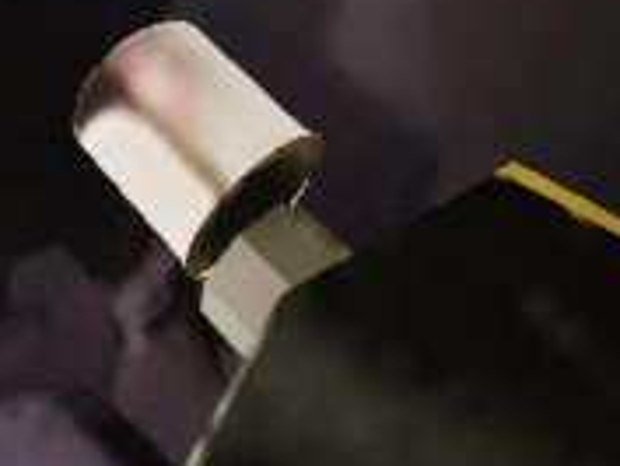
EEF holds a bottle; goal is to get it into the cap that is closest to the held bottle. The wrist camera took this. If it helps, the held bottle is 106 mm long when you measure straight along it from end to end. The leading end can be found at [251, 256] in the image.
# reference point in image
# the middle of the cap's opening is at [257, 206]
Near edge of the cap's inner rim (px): [240, 186]
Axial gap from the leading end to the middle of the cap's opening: 3.5 mm
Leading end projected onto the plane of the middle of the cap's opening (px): [233, 236]
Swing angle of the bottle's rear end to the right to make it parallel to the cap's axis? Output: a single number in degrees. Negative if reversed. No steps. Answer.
-2
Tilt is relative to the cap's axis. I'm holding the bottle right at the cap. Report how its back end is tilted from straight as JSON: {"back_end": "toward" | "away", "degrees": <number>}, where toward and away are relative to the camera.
{"back_end": "toward", "degrees": 5}
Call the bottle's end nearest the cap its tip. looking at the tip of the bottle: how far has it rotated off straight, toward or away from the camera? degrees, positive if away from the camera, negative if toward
+5°
